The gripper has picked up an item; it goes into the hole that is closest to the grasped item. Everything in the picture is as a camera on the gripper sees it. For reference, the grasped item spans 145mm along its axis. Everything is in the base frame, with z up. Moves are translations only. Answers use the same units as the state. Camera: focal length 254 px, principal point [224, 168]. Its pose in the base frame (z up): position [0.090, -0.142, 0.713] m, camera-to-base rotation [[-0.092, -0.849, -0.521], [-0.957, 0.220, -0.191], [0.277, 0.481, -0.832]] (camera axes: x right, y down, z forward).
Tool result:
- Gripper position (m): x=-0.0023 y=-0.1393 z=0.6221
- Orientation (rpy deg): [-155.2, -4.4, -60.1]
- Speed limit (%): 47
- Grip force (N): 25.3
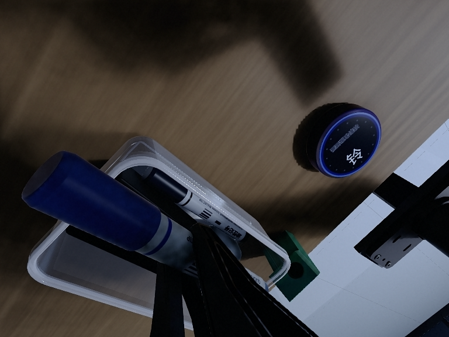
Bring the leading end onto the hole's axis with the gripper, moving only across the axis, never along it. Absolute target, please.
x=-0.0007 y=-0.1423 z=0.6229
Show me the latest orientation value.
[-155.2, -4.4, -60.1]
